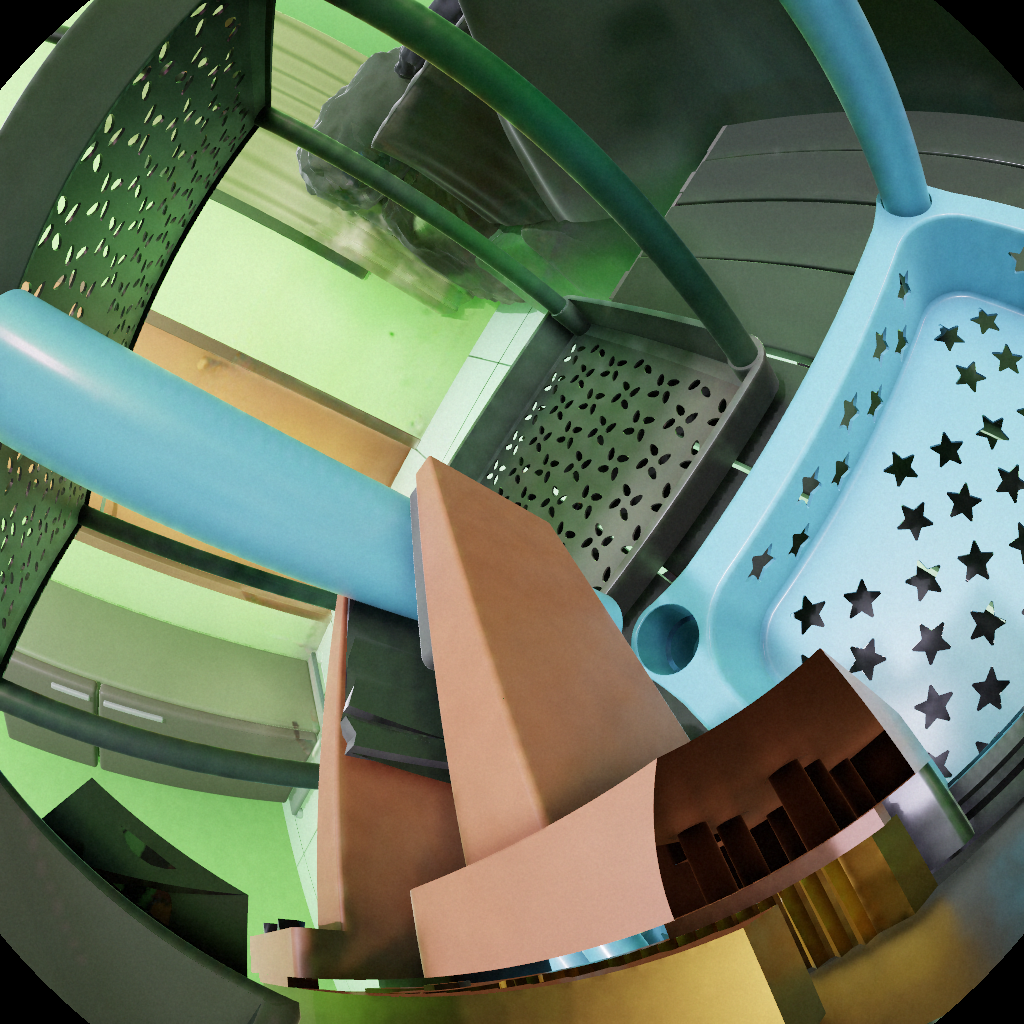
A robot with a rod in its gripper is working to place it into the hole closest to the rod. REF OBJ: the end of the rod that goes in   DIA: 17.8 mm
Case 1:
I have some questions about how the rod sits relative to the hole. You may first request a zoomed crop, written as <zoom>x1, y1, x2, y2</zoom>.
<zoom>410, 340, 840, 770</zoom>
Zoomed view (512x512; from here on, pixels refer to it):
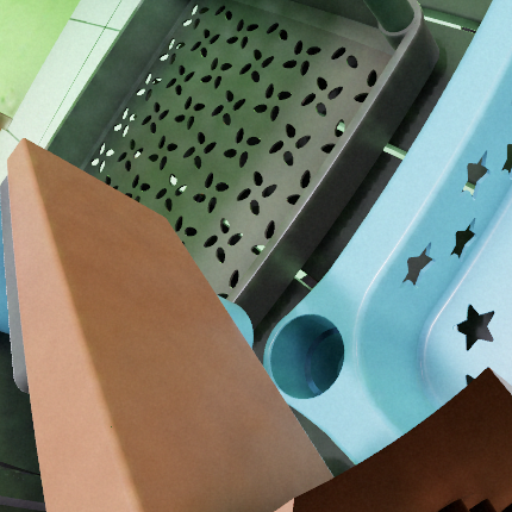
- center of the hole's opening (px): (305, 356)
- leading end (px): (220, 345)
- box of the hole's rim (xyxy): [269, 314, 343, 398]
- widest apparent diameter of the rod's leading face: 88 px
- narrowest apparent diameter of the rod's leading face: 65 px
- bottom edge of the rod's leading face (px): (206, 387)
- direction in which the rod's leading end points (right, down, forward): [0.75, 0.39, 0.54]
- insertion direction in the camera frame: [0.73, 0.34, 0.60]
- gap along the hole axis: 24.2 mm
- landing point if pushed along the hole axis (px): (282, 360)
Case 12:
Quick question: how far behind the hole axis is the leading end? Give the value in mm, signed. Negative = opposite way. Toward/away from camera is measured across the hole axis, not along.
5.6
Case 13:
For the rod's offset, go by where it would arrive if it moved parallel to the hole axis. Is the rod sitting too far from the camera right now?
Yes
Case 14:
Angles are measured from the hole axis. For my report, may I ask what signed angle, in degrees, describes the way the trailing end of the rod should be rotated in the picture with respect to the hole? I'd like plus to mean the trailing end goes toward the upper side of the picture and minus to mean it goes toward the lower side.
-3.5°
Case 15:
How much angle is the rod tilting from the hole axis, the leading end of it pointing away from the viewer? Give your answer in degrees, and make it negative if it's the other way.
-3.6
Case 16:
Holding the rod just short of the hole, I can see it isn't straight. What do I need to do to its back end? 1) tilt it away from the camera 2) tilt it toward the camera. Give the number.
2
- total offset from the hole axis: 6.0 mm
